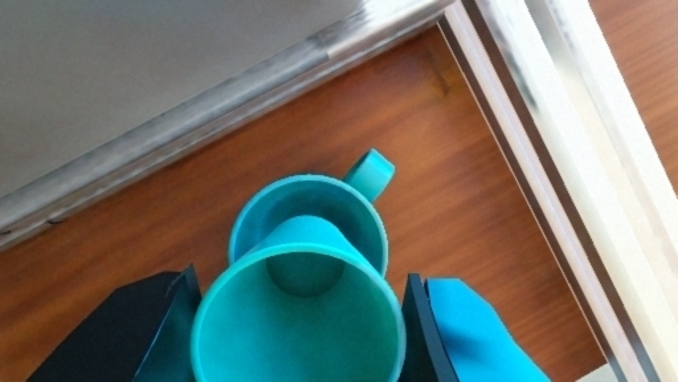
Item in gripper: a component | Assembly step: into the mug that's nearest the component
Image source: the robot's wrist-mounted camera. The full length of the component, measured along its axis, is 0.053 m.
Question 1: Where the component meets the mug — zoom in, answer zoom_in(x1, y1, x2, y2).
zoom_in(150, 52, 480, 382)
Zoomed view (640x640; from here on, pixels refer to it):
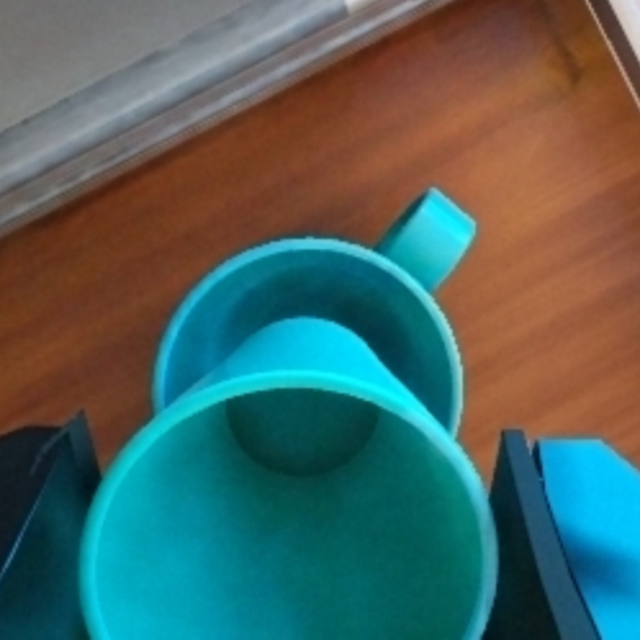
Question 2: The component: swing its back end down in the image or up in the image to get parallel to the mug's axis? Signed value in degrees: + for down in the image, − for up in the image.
-4.4
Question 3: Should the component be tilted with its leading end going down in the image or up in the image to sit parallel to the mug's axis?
down
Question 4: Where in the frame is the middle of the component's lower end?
(304, 397)
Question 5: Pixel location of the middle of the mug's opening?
(310, 394)
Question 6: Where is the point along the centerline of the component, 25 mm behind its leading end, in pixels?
(300, 456)
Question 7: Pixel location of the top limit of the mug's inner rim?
(309, 248)
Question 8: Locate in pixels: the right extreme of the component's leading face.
(386, 396)
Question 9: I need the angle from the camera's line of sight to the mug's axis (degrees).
14.4
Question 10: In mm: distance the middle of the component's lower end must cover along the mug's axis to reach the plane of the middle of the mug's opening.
Hard to tell when looking along the axis: about 0 to 7 mm. A look from the side would help.
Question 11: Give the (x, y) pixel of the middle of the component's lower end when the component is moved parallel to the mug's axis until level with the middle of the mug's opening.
(304, 391)
